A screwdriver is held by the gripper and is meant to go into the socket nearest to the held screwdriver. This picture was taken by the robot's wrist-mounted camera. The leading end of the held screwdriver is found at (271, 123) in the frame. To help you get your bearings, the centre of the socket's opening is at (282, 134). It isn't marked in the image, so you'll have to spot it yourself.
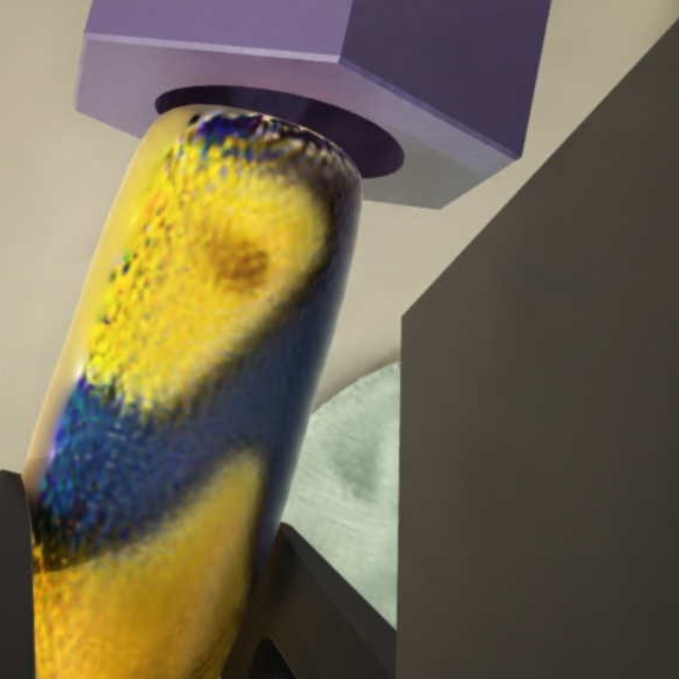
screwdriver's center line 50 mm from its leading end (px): (148, 524)
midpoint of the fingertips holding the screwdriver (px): (128, 534)
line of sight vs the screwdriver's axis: 81°
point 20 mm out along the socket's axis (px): (247, 284)
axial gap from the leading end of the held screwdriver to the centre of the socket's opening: 1.4 mm
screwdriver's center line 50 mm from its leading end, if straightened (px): (173, 536)
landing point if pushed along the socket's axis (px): (273, 113)
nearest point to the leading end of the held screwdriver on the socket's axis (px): (280, 144)

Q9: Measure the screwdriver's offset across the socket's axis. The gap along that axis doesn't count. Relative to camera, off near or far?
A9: Near

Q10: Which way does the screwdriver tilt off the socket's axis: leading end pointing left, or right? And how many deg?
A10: right, 4°

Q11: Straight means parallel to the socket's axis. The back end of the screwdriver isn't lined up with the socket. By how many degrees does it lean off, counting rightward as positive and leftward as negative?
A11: -4°

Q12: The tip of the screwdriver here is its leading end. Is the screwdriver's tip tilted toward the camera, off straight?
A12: Yes.

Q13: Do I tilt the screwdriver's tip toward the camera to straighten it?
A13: No.
